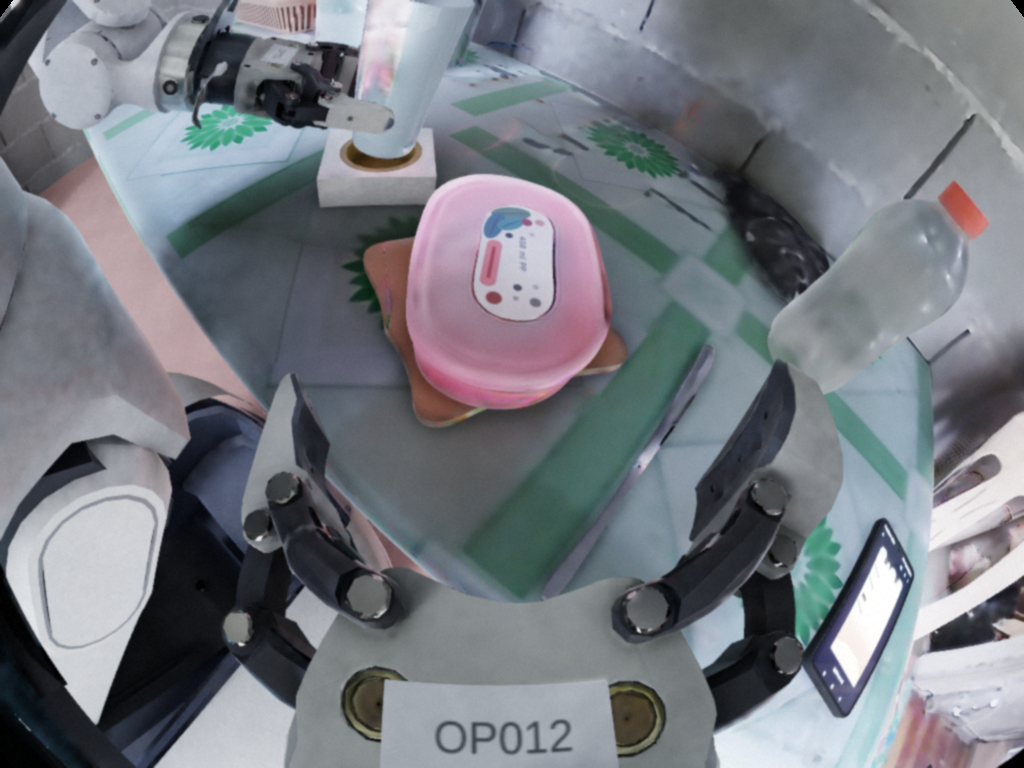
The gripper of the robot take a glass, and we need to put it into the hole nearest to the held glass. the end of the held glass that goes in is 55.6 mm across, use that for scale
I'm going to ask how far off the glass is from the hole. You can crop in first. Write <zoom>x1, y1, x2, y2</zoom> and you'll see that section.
<zoom>230, 0, 480, 250</zoom>
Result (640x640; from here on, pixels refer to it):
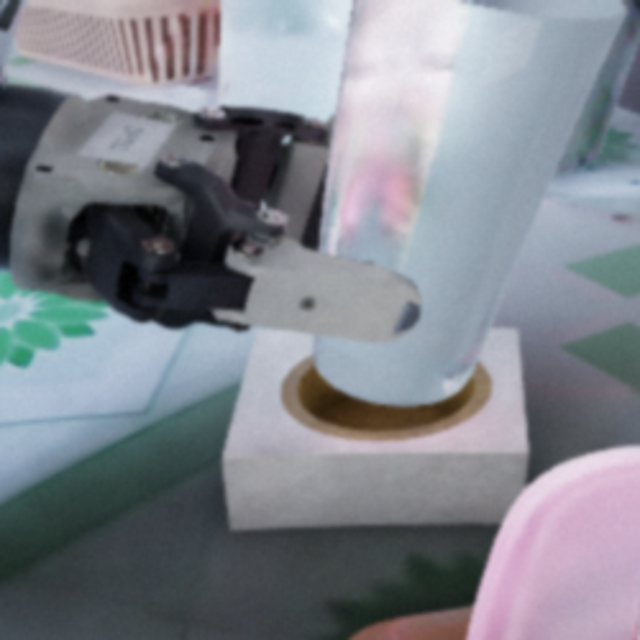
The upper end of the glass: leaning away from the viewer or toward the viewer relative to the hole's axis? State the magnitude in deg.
5° toward
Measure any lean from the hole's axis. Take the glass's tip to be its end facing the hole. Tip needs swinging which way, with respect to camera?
Toward the camera.
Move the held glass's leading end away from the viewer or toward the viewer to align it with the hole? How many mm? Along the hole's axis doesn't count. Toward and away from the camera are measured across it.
2 mm toward
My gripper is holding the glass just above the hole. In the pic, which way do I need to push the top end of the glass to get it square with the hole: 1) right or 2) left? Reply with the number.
2
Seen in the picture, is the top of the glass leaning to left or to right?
right
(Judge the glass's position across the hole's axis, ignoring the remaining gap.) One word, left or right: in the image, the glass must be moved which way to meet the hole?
left
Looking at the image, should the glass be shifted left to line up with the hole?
Yes
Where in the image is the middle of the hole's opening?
[386, 384]
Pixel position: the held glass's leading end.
[391, 362]
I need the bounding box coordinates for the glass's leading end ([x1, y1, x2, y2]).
[313, 321, 469, 408]
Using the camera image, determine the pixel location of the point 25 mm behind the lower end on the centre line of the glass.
[406, 299]
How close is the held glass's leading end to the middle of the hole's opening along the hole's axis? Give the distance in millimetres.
7 mm
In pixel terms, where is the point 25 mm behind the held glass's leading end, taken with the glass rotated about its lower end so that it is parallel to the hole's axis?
[394, 295]
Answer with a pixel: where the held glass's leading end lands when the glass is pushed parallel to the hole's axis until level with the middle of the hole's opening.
[391, 380]
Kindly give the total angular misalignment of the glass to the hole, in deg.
10
